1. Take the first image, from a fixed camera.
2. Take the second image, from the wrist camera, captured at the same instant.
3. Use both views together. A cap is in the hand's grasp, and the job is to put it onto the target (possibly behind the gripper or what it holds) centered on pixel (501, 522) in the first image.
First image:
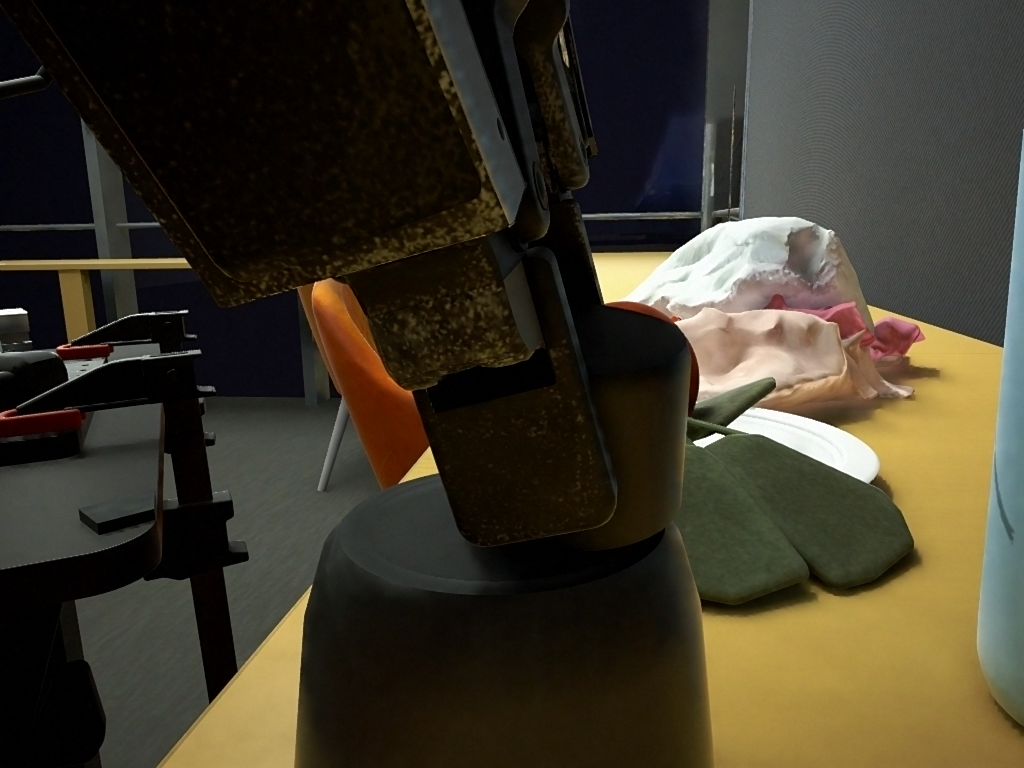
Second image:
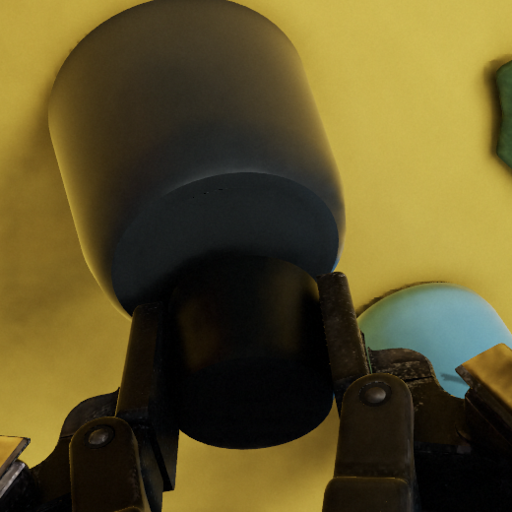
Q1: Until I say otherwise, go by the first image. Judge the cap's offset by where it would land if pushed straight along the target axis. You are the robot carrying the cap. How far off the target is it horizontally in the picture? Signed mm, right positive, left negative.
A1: +11 mm
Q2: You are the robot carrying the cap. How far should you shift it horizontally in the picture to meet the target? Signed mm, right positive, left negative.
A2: -11 mm
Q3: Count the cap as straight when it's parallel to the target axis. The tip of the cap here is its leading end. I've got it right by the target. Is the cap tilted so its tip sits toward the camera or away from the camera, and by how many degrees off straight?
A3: Tip away from the camera, 9.4°
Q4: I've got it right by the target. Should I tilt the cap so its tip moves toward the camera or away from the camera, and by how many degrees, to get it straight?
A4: Tip toward the camera, 9.4°
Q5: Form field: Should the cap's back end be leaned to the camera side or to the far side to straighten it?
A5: The back end should be leaned 9.4° to the far side.
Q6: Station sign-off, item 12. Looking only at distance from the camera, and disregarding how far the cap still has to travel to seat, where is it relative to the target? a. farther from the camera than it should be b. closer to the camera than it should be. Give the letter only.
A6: b
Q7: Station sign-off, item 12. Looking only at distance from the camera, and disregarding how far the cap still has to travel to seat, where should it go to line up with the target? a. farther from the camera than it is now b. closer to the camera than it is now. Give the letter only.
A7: a
